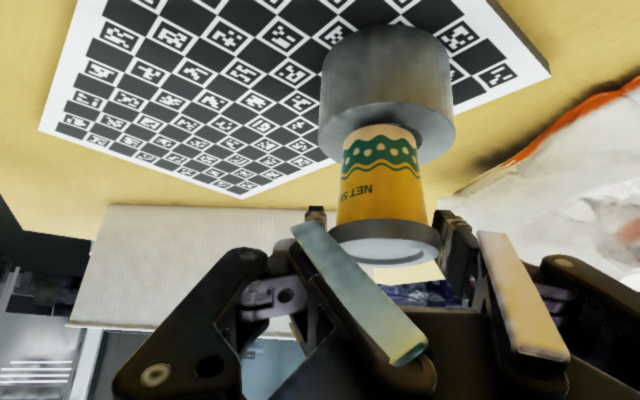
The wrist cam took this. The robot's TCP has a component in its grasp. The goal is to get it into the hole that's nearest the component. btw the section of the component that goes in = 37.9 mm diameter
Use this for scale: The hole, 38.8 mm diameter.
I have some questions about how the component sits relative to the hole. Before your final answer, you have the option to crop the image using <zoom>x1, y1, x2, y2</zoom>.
<zoom>210, 70, 490, 350</zoom>
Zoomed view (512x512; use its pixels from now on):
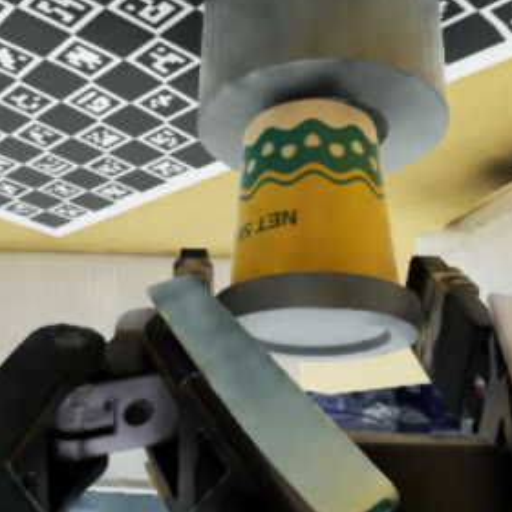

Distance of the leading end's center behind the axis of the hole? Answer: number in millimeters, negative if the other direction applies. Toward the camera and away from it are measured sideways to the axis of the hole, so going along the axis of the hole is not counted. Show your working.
Leading end at (308, 136), hole at (318, 134)
Gap along the axis ≈ 6.0 mm
Pushed straight in, it lands at (308, 117)
Its miss has a component of 17.1 px toward the viewer
Scale that way ≈ 1.8 px/mm
Offset = 17.1 / 1.8 = 9.5 mm
Answer: -9.5

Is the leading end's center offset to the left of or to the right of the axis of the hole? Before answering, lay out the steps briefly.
Leading end at (308, 136), hole at (318, 134)
Gap along the axis ≈ 6.0 mm
Pushed straight in, it lands at (308, 117)
Its miss has a component of 9.9 px to the left
Scale that way ≈ 3.6 px/mm
Offset = 9.9 / 3.6 = 2.8 mm
Answer: left

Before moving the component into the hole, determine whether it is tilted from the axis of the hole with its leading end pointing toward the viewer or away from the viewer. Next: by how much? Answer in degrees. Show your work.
If it were straight, the component would be seen about 61° from end-on
It's seen about 57° from end-on
Its tail end leans 61 - 57 = 4° toward the viewer, so its leading end points away from the viewer
Answer: 4 degrees away

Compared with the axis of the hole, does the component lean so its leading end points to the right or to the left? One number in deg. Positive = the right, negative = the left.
-1
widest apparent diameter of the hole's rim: 137 px
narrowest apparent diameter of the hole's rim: 67 px
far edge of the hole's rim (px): (318, 164)
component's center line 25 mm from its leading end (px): (311, 219)
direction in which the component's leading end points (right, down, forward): [0.04, -0.91, 0.40]
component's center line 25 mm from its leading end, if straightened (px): (309, 221)
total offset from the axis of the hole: 9.9 mm
